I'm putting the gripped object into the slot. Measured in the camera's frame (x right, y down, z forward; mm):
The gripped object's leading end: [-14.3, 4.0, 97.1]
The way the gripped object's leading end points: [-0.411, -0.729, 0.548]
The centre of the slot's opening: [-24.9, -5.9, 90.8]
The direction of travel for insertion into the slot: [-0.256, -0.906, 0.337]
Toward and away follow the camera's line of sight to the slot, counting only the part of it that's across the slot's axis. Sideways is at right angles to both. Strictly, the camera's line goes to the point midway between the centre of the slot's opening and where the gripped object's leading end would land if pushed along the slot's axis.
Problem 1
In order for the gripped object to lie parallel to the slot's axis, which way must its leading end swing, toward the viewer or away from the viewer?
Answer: toward

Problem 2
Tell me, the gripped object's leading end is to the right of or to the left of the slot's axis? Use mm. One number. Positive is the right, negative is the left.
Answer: 9.4

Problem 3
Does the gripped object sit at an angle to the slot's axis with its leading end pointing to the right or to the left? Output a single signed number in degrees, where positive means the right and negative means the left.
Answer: -8

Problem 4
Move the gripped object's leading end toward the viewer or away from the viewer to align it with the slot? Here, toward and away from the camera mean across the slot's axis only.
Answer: toward
